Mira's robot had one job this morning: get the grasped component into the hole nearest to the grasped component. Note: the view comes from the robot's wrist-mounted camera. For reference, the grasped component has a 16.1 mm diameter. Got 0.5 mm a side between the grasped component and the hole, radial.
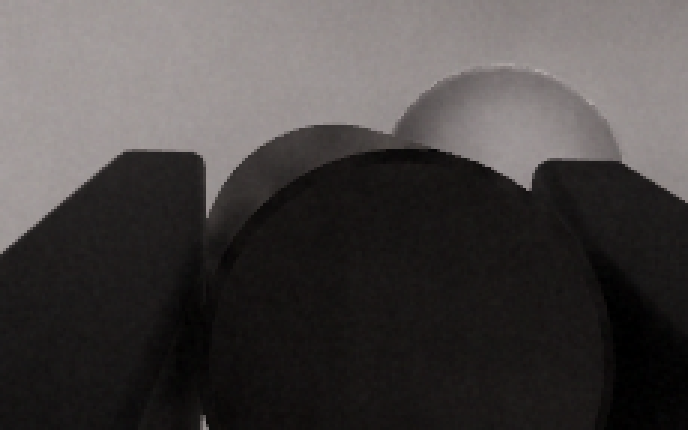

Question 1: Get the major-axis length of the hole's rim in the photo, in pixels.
248
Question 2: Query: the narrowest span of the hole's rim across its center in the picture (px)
237
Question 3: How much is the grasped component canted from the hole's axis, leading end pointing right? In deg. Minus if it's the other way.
-9
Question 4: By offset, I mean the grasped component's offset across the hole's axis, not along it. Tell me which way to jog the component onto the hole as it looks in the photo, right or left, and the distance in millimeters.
Right, 9 millimeters
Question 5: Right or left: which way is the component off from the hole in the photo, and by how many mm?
Left, 9 mm
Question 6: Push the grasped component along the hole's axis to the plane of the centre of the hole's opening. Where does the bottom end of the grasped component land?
(370, 194)
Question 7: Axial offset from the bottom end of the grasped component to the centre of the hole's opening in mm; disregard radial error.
Hard to tell from nearly end-on: roughly 22 to 40 mm. A side view would settle it.
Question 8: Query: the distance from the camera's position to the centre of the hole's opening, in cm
16.0 cm
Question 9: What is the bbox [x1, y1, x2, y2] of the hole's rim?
[383, 65, 626, 307]
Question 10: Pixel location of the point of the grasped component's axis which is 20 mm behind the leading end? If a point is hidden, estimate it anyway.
(356, 289)
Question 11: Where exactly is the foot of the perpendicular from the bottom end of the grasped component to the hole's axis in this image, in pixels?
(492, 249)
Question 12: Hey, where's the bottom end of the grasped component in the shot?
(335, 258)
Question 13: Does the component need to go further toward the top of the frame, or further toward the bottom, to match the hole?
Further toward the top
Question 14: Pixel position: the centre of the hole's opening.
(502, 186)
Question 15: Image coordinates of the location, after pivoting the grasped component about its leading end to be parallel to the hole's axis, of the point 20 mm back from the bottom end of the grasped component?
(296, 328)
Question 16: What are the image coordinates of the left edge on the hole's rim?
(380, 183)
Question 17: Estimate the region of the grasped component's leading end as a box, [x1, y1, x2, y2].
[201, 124, 468, 394]
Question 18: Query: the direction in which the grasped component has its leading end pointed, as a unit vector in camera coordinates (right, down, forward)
[0.01, 0.11, 0.99]
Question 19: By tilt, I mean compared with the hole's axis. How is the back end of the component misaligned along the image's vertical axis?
Tilted up
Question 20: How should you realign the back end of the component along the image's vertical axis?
Tilt it down
